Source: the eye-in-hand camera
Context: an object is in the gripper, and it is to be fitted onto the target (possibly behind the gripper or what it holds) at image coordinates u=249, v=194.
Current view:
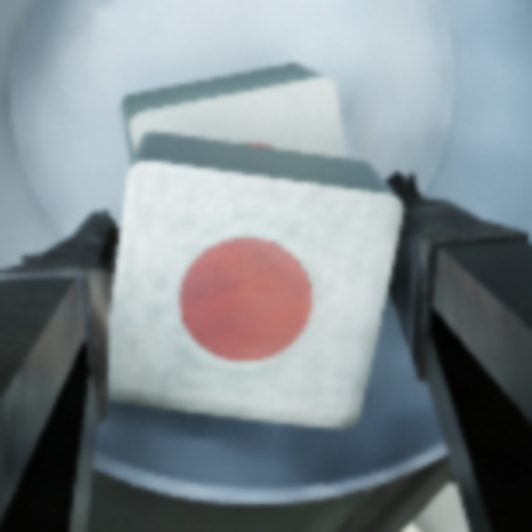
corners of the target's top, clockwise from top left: (126, 115), (335, 73), (362, 266), (165, 311)
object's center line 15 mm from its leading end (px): (247, 286)
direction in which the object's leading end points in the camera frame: [-0.02, -0.16, 0.99]
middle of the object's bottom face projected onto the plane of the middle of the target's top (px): (223, 225)
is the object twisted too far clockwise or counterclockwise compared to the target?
clockwise
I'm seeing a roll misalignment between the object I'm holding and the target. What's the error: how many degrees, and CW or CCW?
18° CW
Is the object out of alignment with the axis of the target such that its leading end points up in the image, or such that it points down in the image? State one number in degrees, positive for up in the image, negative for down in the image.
0
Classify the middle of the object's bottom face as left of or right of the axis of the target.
left
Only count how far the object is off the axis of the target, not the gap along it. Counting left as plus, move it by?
-4.6 mm
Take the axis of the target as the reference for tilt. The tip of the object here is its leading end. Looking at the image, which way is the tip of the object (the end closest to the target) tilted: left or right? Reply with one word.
right
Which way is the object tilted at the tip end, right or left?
Right
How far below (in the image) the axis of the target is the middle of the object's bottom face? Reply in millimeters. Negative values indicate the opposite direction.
5.4
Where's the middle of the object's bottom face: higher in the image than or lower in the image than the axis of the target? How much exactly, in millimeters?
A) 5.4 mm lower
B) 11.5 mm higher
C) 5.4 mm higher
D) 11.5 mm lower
A
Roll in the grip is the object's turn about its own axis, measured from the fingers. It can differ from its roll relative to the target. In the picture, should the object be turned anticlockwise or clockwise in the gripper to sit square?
anticlockwise
